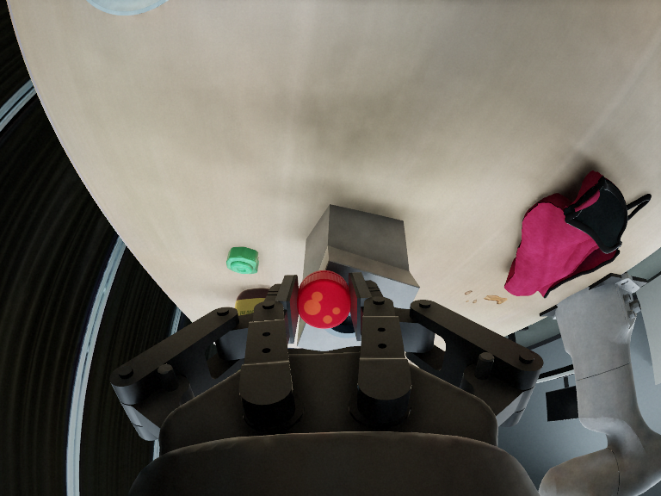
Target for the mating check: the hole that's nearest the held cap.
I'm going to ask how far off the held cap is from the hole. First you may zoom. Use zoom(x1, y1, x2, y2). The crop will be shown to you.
zoom(230, 210, 400, 380)
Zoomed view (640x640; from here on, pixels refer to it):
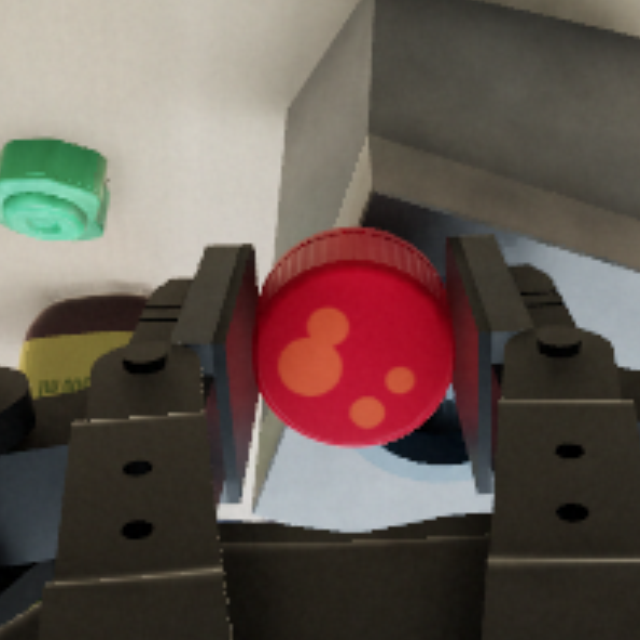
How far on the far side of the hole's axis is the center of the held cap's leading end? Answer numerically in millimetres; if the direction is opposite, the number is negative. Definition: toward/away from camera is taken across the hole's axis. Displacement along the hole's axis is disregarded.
-17
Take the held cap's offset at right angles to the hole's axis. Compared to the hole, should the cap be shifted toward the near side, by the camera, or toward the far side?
Toward the far side, 17 mm.
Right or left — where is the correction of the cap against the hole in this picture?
Right
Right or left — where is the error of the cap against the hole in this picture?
Left
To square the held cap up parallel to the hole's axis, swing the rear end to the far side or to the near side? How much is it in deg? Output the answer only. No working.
far side, 7°
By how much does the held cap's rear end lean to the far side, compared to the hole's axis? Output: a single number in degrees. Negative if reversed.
-7
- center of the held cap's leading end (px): [353, 319]
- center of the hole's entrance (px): [449, 385]
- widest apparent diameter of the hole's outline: 199 px
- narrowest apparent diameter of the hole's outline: 167 px
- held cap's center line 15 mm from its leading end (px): [354, 358]
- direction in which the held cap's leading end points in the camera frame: [-0.04, -0.21, 0.98]
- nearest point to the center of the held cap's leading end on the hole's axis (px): [452, 401]
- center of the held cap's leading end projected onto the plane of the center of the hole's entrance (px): [352, 303]
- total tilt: 7°
